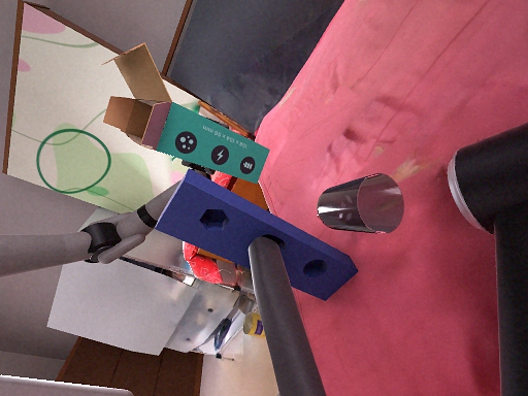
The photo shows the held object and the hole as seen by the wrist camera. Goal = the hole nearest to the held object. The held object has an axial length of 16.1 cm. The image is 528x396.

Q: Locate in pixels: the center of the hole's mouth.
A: (269, 246)
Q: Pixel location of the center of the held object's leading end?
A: (263, 248)
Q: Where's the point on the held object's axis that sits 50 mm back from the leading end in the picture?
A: (273, 294)
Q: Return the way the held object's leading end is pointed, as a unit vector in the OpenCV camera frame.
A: [-0.14, -0.44, 0.89]
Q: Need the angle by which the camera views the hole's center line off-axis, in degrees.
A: 42°
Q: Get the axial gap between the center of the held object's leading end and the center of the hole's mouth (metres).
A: 0.0036 m
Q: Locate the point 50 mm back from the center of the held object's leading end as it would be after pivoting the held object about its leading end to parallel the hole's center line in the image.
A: (271, 298)
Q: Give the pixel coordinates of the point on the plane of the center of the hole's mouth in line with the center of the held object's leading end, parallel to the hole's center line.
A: (263, 245)
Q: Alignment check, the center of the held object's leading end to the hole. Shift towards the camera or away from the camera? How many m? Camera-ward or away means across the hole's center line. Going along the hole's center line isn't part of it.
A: away, 0.0033 m
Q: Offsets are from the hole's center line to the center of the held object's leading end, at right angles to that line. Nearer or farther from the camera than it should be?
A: nearer
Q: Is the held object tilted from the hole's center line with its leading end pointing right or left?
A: left
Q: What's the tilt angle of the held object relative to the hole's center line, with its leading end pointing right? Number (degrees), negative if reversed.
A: -2
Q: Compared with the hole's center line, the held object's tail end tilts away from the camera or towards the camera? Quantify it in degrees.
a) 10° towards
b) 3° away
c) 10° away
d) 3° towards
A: d
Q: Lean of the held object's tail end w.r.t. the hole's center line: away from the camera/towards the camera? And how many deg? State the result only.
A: towards, 3°
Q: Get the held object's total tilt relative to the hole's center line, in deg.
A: 4°
